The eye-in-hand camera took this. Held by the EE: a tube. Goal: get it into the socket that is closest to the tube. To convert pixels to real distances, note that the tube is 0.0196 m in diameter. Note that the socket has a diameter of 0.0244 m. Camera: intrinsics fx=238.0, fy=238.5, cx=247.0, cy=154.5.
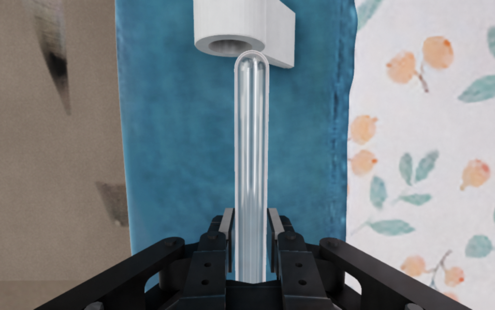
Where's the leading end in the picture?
(251, 50)
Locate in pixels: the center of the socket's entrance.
(230, 47)
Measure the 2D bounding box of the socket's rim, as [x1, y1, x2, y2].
[208, 39, 252, 53]
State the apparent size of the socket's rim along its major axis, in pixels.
44 px
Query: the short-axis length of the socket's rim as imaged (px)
14 px
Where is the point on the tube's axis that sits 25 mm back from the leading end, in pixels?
(251, 96)
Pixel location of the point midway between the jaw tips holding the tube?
(250, 226)
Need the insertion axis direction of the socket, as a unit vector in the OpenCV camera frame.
[0.00, -0.99, -0.13]
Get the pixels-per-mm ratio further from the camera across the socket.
0.6
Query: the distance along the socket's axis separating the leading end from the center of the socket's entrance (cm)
0.1 cm
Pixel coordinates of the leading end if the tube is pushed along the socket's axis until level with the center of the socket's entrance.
(251, 48)
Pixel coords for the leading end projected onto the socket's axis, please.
(230, 50)
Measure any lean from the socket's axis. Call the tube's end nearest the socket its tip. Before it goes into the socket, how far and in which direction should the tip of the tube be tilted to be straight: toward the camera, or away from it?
1.6° away from the camera
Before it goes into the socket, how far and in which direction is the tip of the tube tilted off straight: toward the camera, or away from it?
1.6° toward the camera
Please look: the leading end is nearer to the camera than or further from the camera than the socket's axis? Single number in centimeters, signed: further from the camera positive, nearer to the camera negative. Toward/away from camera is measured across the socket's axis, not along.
0.1
